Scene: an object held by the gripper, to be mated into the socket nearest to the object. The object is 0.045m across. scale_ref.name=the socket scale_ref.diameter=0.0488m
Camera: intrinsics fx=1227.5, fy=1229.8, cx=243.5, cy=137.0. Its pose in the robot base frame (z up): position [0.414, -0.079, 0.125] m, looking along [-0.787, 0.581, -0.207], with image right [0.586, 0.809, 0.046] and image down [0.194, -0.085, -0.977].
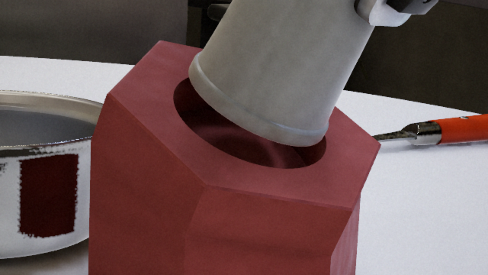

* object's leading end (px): (254, 105)
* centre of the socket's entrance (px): (250, 119)
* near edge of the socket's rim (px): (235, 157)
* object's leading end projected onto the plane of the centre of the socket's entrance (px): (249, 116)
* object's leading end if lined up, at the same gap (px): (255, 107)

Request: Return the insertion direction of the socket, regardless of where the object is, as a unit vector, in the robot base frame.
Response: [-0.42, -0.06, -0.90]

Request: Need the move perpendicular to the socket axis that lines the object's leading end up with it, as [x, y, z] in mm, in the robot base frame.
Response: [1.0, -0.3, -0.4]

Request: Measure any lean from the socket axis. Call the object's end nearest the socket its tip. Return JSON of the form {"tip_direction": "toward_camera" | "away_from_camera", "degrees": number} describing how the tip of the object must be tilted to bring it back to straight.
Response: {"tip_direction": "away_from_camera", "degrees": 7}

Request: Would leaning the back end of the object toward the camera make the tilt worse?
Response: No

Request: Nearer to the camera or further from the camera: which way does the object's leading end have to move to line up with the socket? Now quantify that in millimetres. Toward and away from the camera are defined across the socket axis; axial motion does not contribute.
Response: 1.0 mm nearer

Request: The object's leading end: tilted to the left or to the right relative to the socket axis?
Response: left

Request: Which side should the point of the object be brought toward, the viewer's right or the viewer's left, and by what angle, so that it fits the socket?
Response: The viewer's right, 6°
